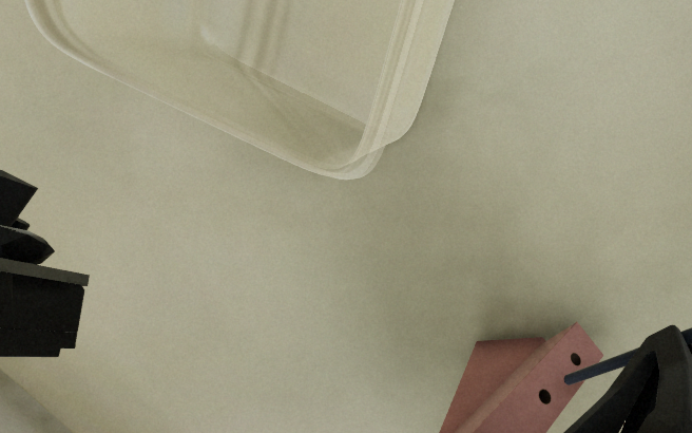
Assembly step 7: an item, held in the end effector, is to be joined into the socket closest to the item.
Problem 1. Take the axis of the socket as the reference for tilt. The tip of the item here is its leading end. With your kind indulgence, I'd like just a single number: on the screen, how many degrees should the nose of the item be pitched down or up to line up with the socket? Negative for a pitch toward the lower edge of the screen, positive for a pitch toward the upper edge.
-5°
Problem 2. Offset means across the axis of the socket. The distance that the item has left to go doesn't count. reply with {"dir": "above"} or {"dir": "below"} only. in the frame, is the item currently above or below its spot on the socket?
{"dir": "above"}
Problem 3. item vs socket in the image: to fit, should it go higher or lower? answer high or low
low
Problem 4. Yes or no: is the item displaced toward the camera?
Yes
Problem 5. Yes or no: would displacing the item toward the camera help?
No
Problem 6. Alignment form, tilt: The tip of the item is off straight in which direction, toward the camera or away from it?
The tip is off straight by 6° away from the camera.
